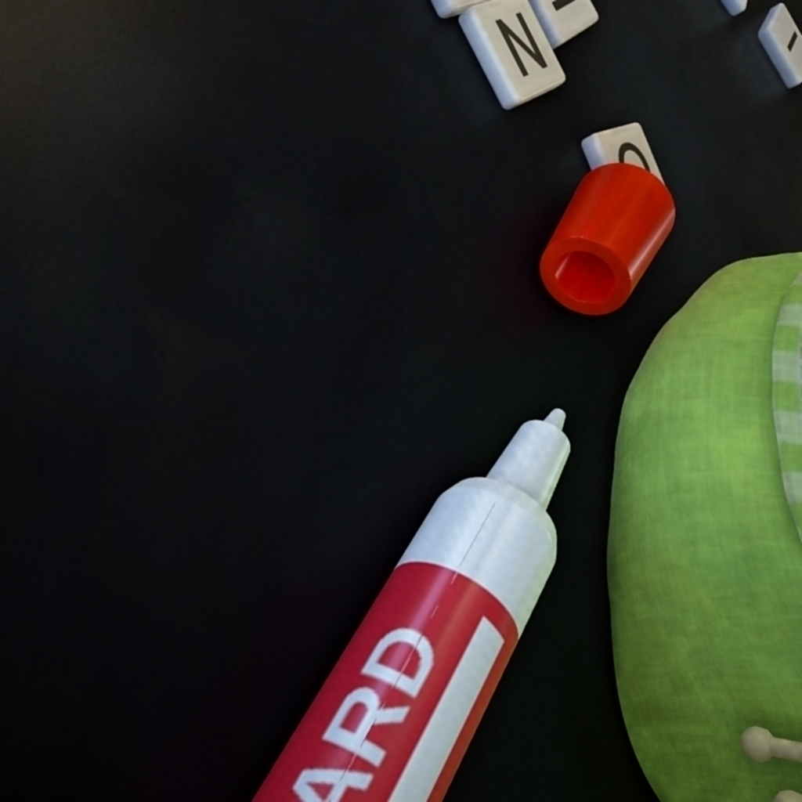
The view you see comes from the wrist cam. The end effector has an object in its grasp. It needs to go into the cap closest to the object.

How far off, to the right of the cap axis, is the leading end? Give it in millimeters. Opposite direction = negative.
6.9

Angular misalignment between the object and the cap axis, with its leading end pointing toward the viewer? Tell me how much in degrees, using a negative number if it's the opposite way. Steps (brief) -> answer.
Leading end at (559,412)
50 mm back along its center line: (410,688)
If it were straight, that would be at (412,693)
The difference has a component of 2.9 px toward the viewer
At about 3.18 px/mm, that's 2.9 / 3.18 = 0.9 mm
Its tail end leans asin(0.9 / 50) = 1° that way, so its leading end points away from the viewer
=> -1

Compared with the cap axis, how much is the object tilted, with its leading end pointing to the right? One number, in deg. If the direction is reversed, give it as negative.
1

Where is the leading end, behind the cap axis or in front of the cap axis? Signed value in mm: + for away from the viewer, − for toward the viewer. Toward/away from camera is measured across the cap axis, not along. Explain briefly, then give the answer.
Leading end at (559,412), cap at (584,277)
Gap along the axis ≈ 26.7 mm
Pushed straight in, it lands at (614,307)
Its miss has a component of 12.8 px away from the viewer
Scale that way ≈ 4.53 px/mm
Offset = 12.8 / 4.53 = 2.8 mm
=> 2.8

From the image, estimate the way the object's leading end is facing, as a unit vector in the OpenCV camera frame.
[0.46, -0.65, 0.61]

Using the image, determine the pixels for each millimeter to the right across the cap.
6.0

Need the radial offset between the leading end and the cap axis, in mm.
7.5
